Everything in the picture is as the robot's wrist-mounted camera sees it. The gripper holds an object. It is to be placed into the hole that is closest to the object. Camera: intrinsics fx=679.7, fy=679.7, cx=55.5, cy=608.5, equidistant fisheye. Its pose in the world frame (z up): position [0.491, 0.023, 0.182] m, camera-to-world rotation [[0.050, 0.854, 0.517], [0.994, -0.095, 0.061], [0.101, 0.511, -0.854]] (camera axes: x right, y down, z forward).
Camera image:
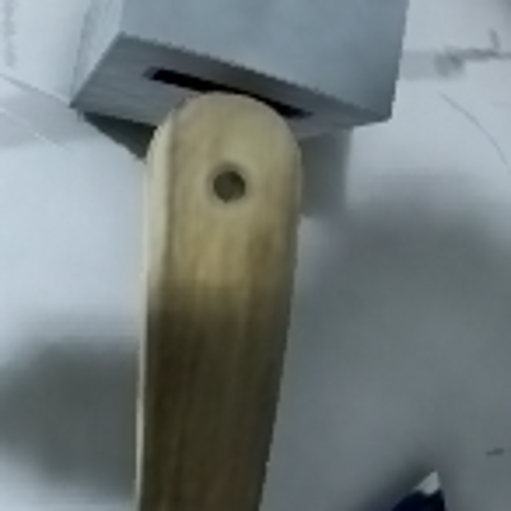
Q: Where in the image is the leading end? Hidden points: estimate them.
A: (227, 96)
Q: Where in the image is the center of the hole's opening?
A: (228, 93)
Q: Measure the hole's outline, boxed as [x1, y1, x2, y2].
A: [149, 68, 307, 118]
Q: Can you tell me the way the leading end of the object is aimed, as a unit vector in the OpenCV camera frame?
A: [0.02, -0.85, -0.52]
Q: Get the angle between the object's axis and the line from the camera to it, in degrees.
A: 77°
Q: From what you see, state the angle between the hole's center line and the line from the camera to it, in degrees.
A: 74°
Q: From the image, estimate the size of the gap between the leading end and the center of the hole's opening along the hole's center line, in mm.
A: 2.5 mm
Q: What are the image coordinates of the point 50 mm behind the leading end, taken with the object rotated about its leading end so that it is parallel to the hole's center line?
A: (178, 343)
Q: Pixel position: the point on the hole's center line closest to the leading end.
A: (226, 104)
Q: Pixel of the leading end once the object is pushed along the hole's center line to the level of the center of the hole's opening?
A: (229, 84)
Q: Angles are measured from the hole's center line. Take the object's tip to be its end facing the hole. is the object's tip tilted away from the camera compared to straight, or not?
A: no
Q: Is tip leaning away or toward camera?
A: toward
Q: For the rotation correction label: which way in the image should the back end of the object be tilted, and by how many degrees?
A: Left, 8°
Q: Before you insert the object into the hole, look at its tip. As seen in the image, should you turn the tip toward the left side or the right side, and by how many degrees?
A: The right side, 8 degrees
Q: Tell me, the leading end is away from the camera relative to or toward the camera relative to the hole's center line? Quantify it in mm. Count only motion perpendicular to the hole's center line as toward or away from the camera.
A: Can't tell exactly from this view: probably between 11.0 mm toward and 1.0 mm away. I'd look again from closer, or from another side.
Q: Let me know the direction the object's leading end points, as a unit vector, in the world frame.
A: [-1.00, 0.07, 0.01]
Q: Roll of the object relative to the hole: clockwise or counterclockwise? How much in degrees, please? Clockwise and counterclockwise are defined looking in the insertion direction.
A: counterclockwise, 5°
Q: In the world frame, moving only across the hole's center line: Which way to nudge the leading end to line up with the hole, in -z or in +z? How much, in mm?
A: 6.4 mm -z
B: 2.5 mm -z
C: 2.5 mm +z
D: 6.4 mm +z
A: A
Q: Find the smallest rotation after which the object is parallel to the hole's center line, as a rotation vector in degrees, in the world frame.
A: [0, 0, -8]
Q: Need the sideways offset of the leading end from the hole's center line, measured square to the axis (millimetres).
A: 6.7 mm
